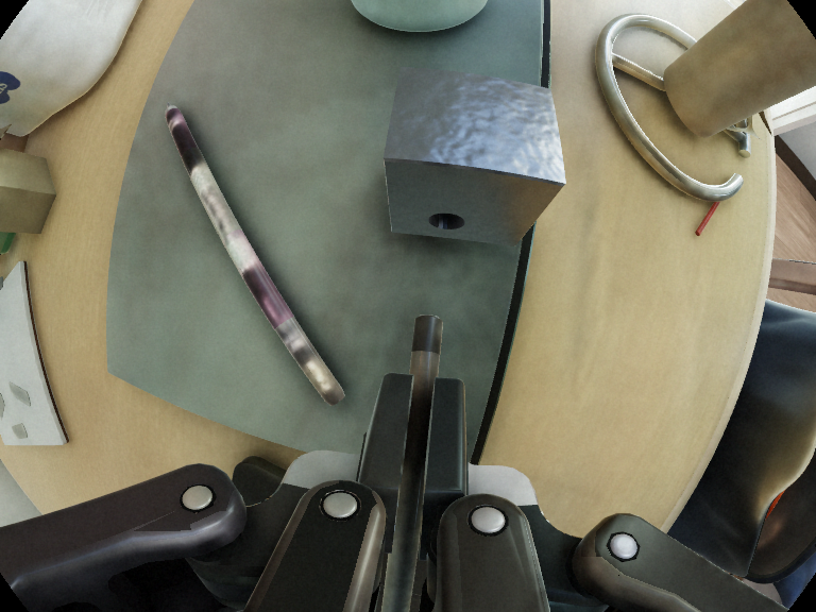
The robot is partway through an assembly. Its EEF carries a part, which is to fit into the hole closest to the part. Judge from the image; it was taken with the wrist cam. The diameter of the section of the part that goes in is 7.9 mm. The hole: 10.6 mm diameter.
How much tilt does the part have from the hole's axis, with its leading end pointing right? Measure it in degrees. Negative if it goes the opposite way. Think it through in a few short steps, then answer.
Leading end at (429, 317)
50 mm back along its center line: (409, 499)
If it were straight, that would be at (410, 492)
The difference has a component of 0.8 px right
At about 3.71 px/mm, that's 0.8 / 3.71 = 0.2 mm
Its rear end leans asin(0.2 / 50) = 0° that way
Answer: 0

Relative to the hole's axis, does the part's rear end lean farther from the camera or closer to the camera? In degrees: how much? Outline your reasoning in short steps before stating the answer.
Leading end at (429, 317)
50 mm back along its center line: (409, 499)
If it were straight, that would be at (410, 492)
The difference has a component of 8.4 px closer to the camera
At about 1.28 px/mm, that's 8.4 / 1.28 = 6.6 mm
Its rear end leans asin(6.6 / 50) = 8° that way, so its leading end points farther from the camera
Answer: 8 deg closer

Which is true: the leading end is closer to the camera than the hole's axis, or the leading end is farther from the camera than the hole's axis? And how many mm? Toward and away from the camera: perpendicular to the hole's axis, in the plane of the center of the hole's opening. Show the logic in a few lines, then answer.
Leading end at (429, 317), hole at (446, 221)
Gap along the axis ≈ 27.5 mm
Pushed straight in, it lands at (437, 226)
Its miss has a component of 6.1 px farther from the camera
Scale that way ≈ 1.44 px/mm
Offset = 6.1 / 1.44 = 4.2 mm
Answer: 4.2 mm farther

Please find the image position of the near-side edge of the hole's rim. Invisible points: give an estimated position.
(447, 213)

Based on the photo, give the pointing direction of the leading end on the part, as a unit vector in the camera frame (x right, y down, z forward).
[0.11, -0.94, 0.32]

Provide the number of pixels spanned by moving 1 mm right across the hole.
3.5

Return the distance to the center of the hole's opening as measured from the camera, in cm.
9.8 cm
